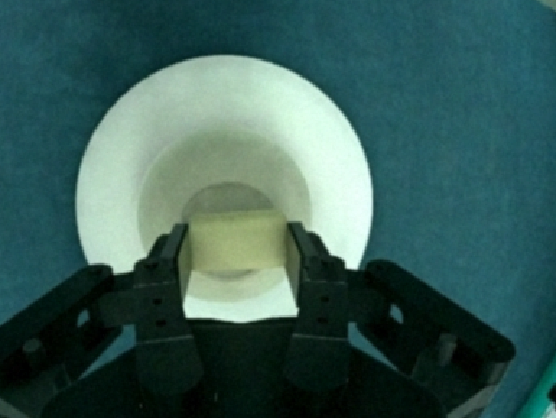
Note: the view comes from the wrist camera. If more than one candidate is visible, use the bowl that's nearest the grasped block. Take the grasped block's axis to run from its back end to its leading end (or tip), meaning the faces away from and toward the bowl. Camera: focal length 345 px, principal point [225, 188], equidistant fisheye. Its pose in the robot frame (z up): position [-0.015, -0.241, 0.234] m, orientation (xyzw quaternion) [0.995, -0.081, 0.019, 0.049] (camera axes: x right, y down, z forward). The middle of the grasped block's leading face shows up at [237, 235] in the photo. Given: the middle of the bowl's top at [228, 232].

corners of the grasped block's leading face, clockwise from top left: [190, 213], [282, 207], [283, 255], [195, 260]
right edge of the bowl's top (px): [278, 231]
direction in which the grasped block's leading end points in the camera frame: [0.02, -0.20, 0.98]
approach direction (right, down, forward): [-0.05, -0.09, 0.99]
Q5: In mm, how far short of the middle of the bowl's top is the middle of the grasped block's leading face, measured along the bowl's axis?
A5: Unclear when looking along the axis: about 0 to 17 mm. A look from the side would settle it.
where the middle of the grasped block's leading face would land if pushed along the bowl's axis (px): [236, 230]
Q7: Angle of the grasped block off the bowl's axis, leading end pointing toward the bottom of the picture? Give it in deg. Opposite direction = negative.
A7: -6
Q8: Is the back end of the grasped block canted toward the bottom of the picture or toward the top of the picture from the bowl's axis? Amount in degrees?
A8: down, 6°
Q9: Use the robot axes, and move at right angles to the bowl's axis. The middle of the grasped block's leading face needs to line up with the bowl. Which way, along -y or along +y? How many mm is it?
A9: -y, 0.4 mm
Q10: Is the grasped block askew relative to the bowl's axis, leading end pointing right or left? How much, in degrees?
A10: right, 4°
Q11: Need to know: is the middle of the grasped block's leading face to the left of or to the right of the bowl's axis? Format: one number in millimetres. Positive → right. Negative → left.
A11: 3.7
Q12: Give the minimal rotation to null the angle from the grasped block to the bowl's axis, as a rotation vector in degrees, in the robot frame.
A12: [-5, 5, 0]
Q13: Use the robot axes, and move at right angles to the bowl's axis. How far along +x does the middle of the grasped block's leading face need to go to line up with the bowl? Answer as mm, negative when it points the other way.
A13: -3.8
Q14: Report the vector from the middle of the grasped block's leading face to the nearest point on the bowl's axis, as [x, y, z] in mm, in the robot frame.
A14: [-3.8, -0.4, 0.0]
